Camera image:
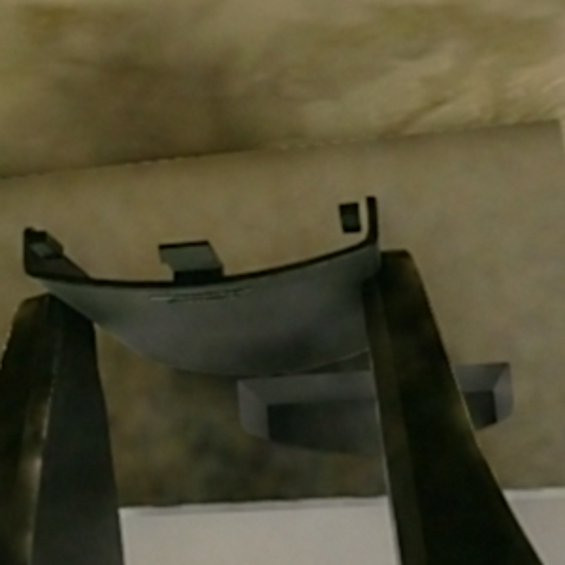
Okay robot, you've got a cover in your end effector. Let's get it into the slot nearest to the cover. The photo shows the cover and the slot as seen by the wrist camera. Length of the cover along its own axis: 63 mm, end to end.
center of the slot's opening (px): (374, 411)
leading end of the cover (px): (265, 349)
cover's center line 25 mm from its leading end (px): (241, 316)
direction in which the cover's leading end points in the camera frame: [0.16, 0.32, 0.93]
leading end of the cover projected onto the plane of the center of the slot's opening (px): (266, 351)
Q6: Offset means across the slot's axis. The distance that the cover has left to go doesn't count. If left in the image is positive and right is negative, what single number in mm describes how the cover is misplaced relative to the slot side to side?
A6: +16.7 mm
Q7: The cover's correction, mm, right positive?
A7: 16.7 mm
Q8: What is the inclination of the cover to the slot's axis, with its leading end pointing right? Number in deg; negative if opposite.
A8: -1
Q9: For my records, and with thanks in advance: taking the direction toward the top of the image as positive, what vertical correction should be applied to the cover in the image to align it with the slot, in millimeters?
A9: -10.0 mm
